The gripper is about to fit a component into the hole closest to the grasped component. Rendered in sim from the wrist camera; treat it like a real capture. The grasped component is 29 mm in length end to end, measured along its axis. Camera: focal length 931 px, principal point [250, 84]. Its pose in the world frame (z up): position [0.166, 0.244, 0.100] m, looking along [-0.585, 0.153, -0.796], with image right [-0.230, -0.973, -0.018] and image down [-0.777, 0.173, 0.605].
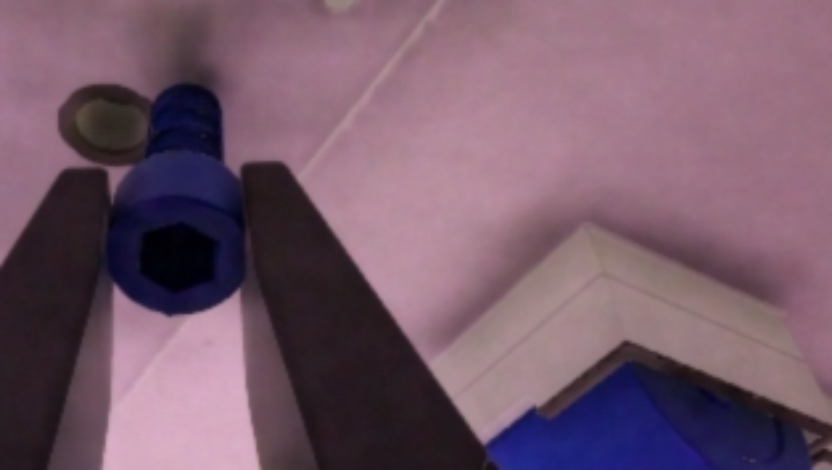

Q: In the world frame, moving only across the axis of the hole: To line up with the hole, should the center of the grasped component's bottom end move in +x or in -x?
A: -x
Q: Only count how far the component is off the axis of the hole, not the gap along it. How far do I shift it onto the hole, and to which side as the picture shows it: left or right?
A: 8.3 mm to the left
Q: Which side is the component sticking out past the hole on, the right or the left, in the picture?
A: right
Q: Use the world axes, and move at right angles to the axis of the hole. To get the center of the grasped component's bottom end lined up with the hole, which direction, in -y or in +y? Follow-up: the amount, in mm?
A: +y, 9.8 mm
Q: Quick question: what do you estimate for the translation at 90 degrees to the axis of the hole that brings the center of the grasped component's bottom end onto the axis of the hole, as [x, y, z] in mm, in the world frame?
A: [-1.5, 9.8, 0.0]
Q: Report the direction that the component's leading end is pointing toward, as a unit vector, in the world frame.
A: [-0.20, 0.09, -0.97]
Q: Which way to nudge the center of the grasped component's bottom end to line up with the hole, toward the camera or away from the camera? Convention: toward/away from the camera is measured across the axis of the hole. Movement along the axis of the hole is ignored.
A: away
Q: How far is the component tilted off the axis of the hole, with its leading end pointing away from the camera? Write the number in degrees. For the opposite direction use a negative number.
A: 13
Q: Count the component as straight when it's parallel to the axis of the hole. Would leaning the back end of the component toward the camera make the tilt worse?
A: Yes
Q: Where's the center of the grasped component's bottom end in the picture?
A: [186, 113]
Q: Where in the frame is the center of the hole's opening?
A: [111, 127]
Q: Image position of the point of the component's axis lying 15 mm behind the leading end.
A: [180, 179]
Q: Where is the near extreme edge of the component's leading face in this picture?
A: [192, 80]
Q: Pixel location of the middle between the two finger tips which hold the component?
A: [161, 200]
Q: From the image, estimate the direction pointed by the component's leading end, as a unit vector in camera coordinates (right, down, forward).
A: [-0.02, -0.42, 0.91]
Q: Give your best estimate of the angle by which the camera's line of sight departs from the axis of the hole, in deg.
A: 41°
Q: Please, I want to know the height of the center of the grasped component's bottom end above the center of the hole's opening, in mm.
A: 1.8 mm
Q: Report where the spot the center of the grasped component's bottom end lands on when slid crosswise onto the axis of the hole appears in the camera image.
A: [109, 137]
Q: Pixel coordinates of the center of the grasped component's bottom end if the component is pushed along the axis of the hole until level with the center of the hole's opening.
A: [187, 103]
